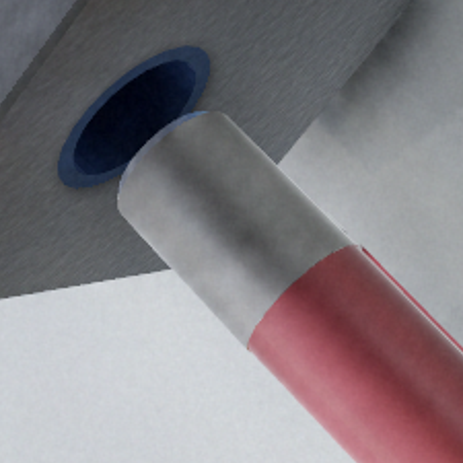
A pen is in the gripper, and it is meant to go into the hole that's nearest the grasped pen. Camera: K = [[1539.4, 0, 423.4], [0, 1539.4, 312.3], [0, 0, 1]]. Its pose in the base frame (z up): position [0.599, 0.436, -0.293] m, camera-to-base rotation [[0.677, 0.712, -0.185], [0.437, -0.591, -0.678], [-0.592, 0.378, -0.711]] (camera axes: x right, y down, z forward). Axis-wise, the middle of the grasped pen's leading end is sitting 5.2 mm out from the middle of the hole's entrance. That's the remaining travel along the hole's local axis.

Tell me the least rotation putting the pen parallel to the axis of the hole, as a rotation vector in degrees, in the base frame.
[0, -1, -1]

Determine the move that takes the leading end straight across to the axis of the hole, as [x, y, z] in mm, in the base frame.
[0.0, -2.0, -2.3]

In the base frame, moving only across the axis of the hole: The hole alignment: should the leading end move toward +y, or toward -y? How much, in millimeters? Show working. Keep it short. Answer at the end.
Move to the right ≈ 0.3 mm, along [0.00, 0.69, -0.73]
Move away from the viewer ≈ 3.0 mm, along [0.00, -0.73, -0.69]
y: 0.3 × 0.69 + 3.0 × -0.73 = -2.0 mm
=> -y, 2.0 mm

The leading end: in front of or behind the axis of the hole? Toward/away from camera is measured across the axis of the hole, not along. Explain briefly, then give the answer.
Leading end at (165, 156), hole at (135, 118)
Gap along the axis ≈ 5.2 mm
Pushed straight in, it lands at (122, 110)
Its miss has a component of 15.5 px toward the viewer
Scale that way ≈ 5.11 px/mm
Offset = 15.5 / 5.11 = 3.0 mm
=> in front

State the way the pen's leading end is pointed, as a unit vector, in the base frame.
[-1.00, -0.01, 0.01]

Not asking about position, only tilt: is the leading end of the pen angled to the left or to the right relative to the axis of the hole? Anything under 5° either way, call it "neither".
neither

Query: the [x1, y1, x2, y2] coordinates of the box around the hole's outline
[73, 60, 196, 175]

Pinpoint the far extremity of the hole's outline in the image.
(156, 140)

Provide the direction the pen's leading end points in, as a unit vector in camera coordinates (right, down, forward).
[-0.69, -0.70, 0.18]

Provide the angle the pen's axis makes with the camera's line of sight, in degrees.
69°

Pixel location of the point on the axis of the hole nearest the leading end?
(177, 163)
